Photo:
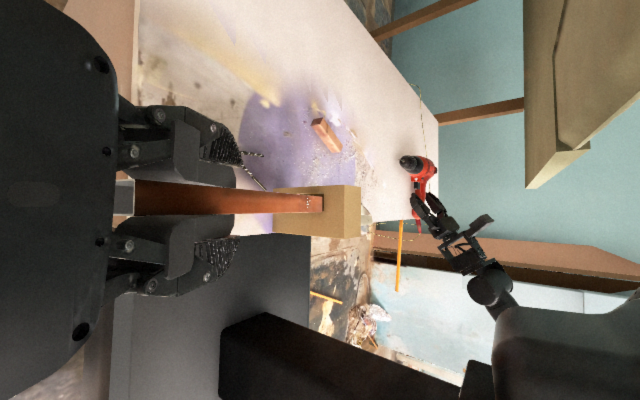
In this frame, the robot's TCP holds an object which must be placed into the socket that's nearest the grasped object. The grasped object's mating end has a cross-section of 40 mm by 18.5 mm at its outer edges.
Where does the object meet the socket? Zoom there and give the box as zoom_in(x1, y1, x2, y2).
zoom_in(180, 90, 370, 280)
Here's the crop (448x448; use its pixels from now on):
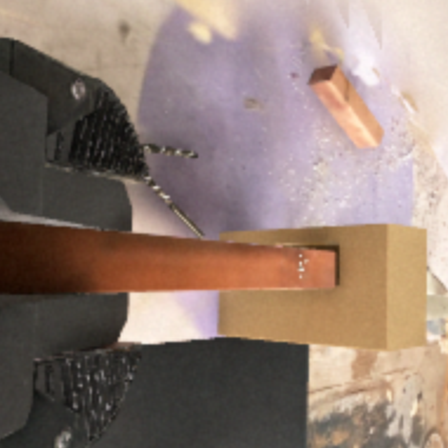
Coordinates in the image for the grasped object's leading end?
(301, 269)
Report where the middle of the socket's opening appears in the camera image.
(305, 264)
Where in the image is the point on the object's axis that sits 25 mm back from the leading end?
(274, 269)
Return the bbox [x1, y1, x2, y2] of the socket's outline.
[273, 241, 339, 286]
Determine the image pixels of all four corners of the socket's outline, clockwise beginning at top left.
(274, 243), (339, 241), (339, 286), (273, 285)
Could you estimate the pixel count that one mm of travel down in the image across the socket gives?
1.9
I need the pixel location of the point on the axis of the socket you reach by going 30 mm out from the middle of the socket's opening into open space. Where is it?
(266, 262)
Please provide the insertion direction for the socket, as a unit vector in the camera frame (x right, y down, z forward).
[0.60, 0.03, 0.80]
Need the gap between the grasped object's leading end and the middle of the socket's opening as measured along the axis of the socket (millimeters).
6
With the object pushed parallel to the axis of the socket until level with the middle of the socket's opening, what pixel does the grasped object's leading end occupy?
(308, 270)
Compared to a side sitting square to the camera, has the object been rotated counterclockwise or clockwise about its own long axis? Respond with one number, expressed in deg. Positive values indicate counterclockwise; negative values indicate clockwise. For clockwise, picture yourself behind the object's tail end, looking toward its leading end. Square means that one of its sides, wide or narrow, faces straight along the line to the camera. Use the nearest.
2
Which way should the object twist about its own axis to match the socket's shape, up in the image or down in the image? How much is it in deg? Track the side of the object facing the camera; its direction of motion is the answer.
1 degree down
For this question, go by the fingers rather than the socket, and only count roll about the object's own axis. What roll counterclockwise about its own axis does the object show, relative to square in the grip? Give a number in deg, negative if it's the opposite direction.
2
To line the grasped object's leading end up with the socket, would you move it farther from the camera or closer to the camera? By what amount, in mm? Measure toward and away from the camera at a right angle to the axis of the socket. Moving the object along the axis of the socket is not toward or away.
2 mm farther
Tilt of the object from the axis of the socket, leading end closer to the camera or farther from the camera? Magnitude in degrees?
8 degrees farther
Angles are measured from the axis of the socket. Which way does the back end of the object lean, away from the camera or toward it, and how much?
Toward the camera, 8 degrees.
